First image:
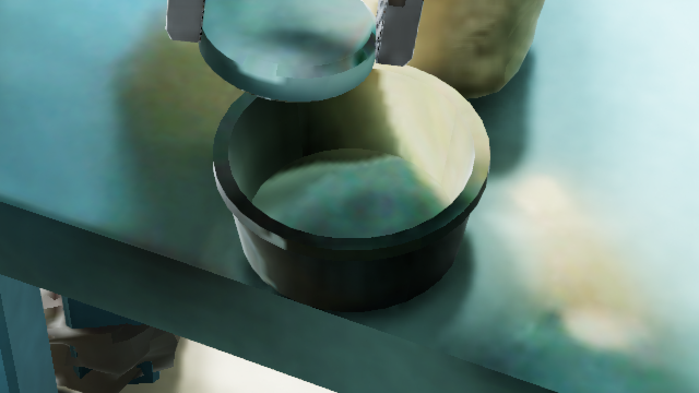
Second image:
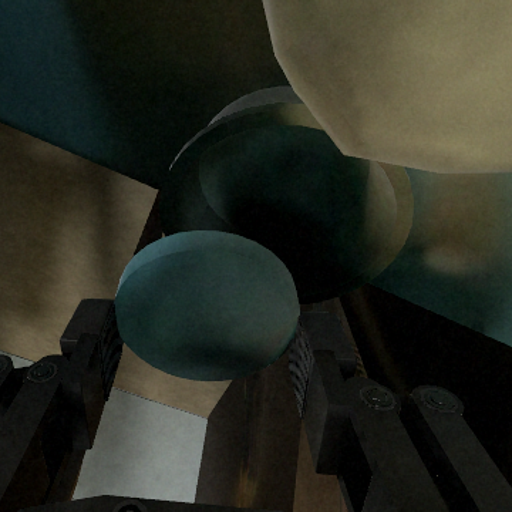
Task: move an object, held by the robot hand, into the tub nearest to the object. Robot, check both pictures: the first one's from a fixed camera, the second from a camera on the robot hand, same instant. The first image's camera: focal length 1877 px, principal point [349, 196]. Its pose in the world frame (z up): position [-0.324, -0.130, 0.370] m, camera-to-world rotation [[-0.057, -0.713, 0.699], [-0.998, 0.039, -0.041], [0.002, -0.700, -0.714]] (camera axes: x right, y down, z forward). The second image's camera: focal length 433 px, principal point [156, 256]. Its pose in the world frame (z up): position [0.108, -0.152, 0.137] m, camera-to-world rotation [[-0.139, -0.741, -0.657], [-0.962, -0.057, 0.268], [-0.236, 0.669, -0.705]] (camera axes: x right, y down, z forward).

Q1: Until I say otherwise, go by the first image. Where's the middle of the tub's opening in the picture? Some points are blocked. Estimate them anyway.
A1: [351, 148]
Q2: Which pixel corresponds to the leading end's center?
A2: [286, 52]
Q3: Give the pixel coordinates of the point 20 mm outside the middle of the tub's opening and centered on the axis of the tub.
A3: [351, 91]
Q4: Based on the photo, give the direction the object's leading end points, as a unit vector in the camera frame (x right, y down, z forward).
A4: [-0.13, 0.75, 0.65]
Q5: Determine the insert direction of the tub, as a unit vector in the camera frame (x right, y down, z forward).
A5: [0.00, 0.70, 0.71]
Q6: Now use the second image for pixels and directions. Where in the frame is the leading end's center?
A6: [205, 296]
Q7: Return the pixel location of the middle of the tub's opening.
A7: [275, 225]
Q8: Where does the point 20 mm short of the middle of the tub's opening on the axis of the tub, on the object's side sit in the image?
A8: [272, 271]
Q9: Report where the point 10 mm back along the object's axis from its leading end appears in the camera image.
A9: [204, 326]
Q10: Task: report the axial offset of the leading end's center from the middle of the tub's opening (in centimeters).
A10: 3.26
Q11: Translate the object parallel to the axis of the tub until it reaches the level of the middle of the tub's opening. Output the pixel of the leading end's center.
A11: [221, 218]
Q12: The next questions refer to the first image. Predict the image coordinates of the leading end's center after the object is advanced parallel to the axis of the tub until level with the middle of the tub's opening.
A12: [288, 146]
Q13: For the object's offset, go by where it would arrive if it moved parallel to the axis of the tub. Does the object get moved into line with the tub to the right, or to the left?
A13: right
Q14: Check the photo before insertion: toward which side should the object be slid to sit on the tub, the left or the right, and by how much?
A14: The right, 16.2 mm
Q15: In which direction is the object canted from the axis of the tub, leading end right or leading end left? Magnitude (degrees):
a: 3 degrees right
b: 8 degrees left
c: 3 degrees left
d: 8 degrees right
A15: b
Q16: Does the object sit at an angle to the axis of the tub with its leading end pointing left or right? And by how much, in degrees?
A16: 8 degrees left
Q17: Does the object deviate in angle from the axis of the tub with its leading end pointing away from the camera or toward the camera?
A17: Toward
